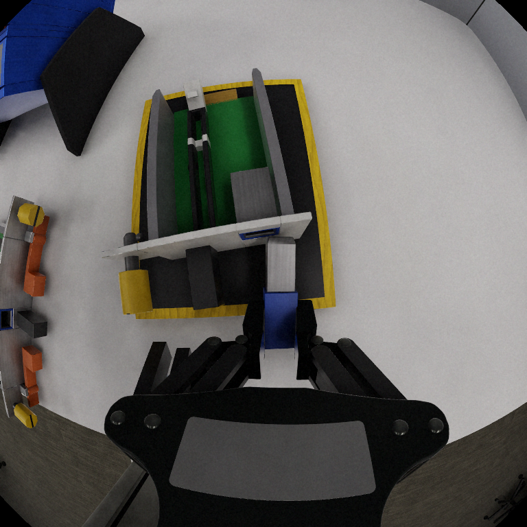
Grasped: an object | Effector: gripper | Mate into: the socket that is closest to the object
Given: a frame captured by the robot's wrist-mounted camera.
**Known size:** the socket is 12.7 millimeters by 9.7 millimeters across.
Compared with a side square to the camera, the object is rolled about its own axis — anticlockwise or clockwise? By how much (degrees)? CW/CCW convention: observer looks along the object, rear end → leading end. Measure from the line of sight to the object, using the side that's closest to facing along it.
clockwise, 7°
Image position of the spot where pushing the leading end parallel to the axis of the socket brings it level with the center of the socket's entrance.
(279, 231)
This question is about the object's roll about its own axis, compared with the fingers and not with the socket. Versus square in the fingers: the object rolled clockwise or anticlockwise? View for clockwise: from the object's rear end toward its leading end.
clockwise
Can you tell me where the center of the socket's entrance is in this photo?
(259, 234)
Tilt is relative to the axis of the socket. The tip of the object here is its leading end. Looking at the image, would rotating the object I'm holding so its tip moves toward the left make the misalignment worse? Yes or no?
No
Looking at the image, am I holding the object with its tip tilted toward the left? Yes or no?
No
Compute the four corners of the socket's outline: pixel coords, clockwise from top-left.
(243, 234), (275, 228), (275, 234), (245, 239)
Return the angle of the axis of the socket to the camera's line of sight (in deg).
77°
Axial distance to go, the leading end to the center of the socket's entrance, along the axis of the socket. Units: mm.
3 mm
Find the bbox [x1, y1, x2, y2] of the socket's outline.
[243, 228, 275, 239]
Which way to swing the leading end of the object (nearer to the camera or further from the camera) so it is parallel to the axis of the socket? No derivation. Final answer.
further
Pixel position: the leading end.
(280, 236)
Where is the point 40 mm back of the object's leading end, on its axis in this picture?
(279, 325)
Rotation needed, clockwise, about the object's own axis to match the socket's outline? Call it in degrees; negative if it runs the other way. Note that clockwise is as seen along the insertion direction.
-3
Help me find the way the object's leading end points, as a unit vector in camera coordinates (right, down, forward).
[0.00, -0.99, -0.13]
